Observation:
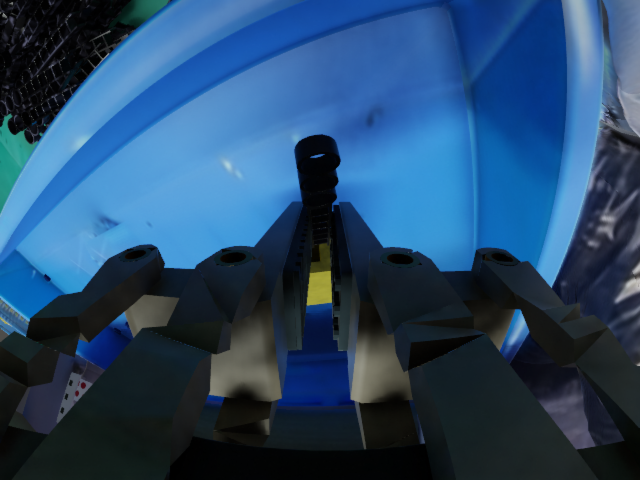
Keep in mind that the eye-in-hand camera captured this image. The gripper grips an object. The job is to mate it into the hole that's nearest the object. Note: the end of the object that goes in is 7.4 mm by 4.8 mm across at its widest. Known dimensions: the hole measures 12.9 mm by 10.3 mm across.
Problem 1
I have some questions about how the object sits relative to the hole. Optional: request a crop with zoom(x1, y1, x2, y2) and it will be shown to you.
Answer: zoom(260, 190, 360, 290)
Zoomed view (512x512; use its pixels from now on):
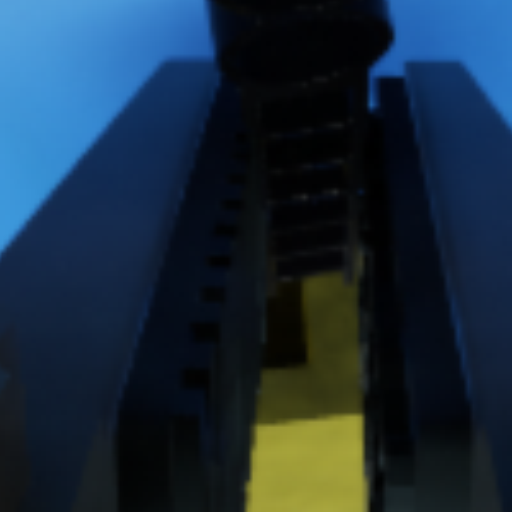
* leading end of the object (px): (306, 264)
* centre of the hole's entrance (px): (234, 320)
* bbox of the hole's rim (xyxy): [156, 261, 315, 382]
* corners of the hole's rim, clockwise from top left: (156, 278), (301, 261), (315, 364), (164, 382)
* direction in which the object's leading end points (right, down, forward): [0.01, 0.30, 0.95]
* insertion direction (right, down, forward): [0.03, 0.51, 0.86]
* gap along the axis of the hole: 6 mm
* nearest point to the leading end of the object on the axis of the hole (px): (229, 287)
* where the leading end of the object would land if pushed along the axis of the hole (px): (308, 299)
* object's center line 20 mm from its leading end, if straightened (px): (298, 123)

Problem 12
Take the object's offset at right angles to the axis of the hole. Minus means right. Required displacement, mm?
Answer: 7 mm

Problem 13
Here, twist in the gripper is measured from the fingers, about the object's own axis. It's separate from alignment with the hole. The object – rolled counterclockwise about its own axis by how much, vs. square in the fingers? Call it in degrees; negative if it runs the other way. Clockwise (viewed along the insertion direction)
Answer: 10

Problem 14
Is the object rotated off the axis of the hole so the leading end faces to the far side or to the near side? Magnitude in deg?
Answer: 13° to the far side

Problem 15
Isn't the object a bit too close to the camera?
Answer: No
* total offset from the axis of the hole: 7 mm
